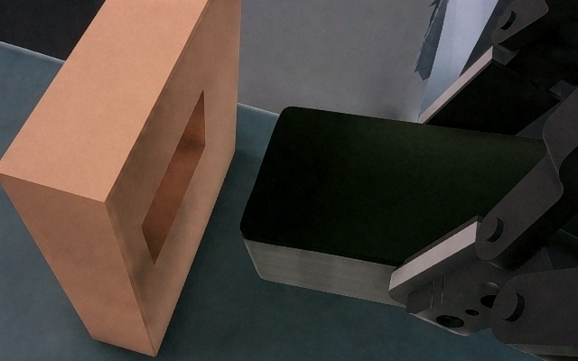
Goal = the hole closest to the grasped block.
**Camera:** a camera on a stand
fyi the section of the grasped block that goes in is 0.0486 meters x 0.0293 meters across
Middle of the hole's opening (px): (178,179)
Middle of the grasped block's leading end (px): (266,191)
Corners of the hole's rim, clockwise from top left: (203,87), (205,145), (152,271), (141,224)
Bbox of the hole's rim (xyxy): [141, 87, 205, 271]
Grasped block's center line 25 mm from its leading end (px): (346,205)
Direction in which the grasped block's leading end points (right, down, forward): [-0.96, -0.15, 0.22]
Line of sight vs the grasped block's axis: 75.1 degrees
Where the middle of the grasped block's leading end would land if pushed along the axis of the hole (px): (181,168)
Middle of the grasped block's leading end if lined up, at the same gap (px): (262,203)
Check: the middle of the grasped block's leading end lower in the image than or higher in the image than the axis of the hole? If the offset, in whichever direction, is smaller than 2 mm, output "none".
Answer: Higher
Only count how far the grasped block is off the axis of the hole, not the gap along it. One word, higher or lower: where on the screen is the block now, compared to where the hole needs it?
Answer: higher
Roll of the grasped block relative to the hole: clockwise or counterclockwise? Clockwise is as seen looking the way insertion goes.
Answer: Clockwise
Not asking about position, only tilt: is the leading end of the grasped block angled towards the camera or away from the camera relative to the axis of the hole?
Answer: Away
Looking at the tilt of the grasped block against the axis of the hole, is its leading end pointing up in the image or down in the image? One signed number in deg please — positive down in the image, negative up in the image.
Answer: +5.7
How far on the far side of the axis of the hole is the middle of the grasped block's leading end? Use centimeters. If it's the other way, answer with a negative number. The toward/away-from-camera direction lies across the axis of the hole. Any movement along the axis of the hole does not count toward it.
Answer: +0.01
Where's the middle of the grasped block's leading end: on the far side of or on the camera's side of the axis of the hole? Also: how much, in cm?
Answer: 0.01 cm to the far side
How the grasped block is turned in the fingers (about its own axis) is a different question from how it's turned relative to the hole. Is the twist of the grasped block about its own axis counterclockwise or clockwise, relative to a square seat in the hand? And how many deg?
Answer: 1.6 degrees clockwise
